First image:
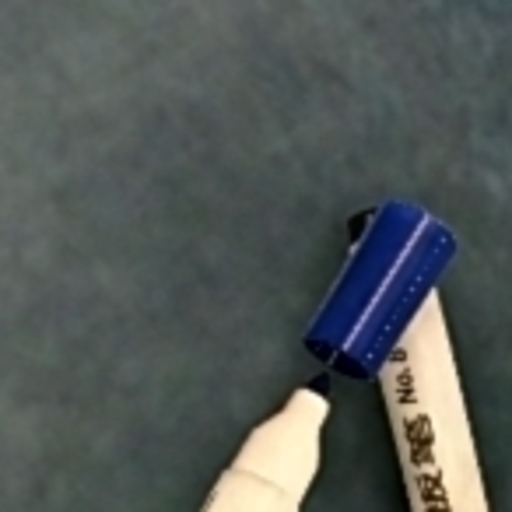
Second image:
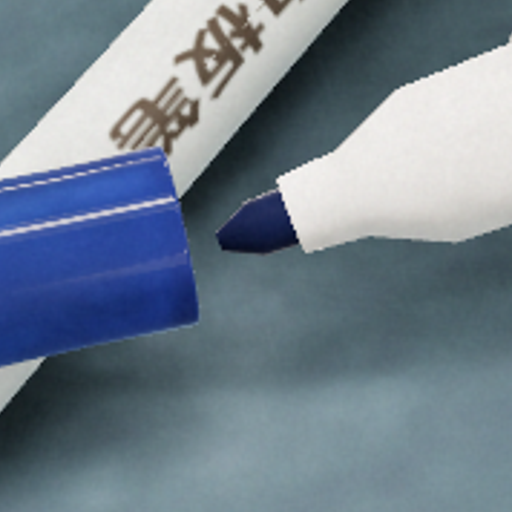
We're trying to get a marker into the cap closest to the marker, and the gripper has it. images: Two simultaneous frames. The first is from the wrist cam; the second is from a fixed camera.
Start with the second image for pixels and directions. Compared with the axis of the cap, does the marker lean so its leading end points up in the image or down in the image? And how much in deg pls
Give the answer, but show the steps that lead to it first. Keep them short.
Leading end at (219,242)
20 mm back along its center line: (465,151)
If it were straight, that would be at (470,188)
The difference has a component of 37.0 px up in the image
At about 12.75 px/mm, that's 37.0 / 12.75 = 2.9 mm
Its tail end leans asin(2.9 / 20) = 8° that way, so its leading end points down in the image
Answer: down, 8°
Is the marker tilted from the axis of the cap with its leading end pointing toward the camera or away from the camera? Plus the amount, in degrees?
away, 9°
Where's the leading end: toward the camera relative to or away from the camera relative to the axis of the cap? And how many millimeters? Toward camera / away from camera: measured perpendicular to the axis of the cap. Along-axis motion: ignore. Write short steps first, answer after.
The second image: leading end at (219,242), cap at (180,234)
The first image: leading end at (326,374), cap at (337,359)
Let g be the gap along the axis, d the offset away from the second image's camera, and s the offset downward in the second image
s ≈ 1.2 mm
In the second image it looks 2.9 mm out along the axis: 1.0 g - 0.06 d = 2.9
In the first image it looks -0.3 mm across the axis (right is positive): 0.55 d - 0.84 s = -0.3
Solving: g = 3.0 mm, d = 1.3 mm
Answer: away, 1.3 mm
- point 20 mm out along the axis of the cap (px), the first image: (280,452)
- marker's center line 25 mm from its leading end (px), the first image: (263,487)
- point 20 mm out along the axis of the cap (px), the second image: (432,180)
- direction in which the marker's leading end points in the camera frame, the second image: [-0.90, 0.34, 0.27]
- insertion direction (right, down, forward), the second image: [-0.97, 0.21, 0.12]
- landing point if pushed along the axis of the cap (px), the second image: (182,249)
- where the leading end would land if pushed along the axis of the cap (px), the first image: (334,361)
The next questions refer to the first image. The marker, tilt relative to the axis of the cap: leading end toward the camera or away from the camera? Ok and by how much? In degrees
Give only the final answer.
away, 12°
